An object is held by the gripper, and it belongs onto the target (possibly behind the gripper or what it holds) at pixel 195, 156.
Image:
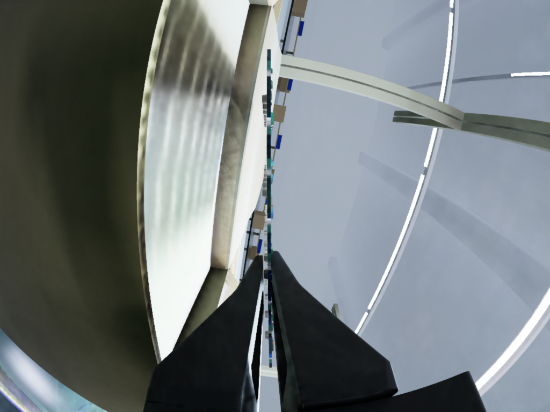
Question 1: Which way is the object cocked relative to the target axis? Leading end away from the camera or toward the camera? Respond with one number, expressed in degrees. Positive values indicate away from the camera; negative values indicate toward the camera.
-1
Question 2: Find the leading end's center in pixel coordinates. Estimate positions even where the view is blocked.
(264, 202)
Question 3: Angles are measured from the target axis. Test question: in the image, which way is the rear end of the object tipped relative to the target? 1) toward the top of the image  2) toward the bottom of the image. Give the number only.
1
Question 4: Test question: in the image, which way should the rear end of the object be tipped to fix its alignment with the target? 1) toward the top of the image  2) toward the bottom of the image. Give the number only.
2
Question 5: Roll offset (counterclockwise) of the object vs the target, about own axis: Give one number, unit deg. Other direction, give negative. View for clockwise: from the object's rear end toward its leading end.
-7
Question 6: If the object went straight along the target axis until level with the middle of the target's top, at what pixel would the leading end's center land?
(193, 189)
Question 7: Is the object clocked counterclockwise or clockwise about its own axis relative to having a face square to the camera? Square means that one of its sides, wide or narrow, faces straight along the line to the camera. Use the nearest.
counterclockwise
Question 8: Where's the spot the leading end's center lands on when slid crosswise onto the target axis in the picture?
(270, 169)
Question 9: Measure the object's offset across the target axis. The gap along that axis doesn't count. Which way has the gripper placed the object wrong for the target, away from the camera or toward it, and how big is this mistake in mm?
Away from the camera, 7.8 mm.
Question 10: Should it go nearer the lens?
Yes
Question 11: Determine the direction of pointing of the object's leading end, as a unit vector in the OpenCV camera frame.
[-1.00, 0.01, -0.03]
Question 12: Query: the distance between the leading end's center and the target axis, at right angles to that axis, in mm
21.6 mm
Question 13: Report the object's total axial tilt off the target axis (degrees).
11°
